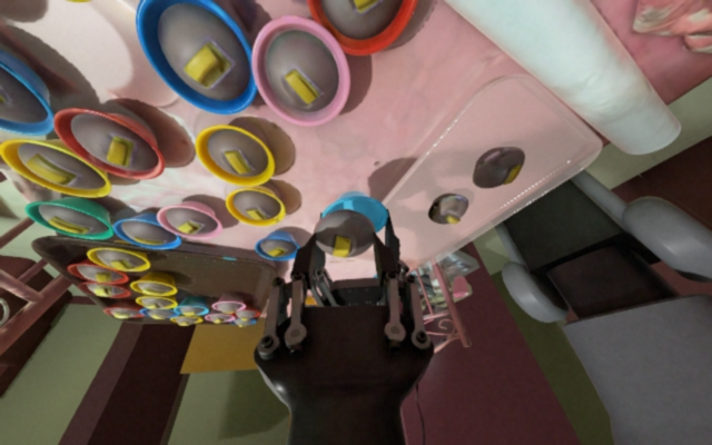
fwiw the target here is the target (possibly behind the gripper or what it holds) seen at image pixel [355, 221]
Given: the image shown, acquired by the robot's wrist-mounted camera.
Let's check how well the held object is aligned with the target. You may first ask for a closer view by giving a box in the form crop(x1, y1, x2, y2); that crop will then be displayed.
crop(250, 150, 390, 290)
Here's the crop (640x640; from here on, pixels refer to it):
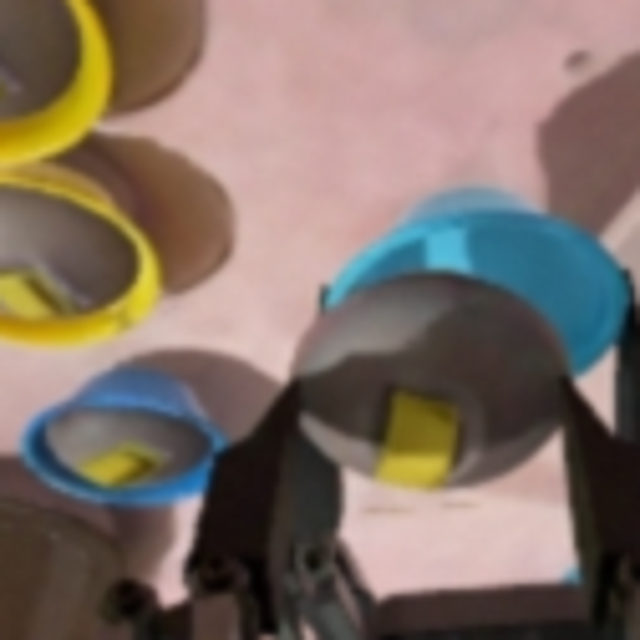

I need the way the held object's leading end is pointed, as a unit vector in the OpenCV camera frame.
[-0.04, -0.63, 0.78]

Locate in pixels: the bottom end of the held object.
[433, 338]

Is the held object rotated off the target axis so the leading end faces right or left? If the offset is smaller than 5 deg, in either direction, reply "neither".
neither

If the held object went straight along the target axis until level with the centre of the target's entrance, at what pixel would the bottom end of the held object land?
[431, 307]

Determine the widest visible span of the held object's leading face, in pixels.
177

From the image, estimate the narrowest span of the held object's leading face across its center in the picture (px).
138

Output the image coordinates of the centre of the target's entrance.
[478, 325]

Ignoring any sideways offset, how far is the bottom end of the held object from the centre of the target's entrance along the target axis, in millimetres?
9.3 mm

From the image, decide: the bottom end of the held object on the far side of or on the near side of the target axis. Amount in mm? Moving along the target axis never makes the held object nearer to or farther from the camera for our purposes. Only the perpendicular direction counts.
8.5 mm to the near side

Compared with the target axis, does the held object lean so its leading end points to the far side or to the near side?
far side

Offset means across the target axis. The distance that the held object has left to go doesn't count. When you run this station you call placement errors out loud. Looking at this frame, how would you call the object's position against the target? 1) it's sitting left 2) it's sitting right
1

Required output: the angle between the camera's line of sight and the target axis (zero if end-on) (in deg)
52
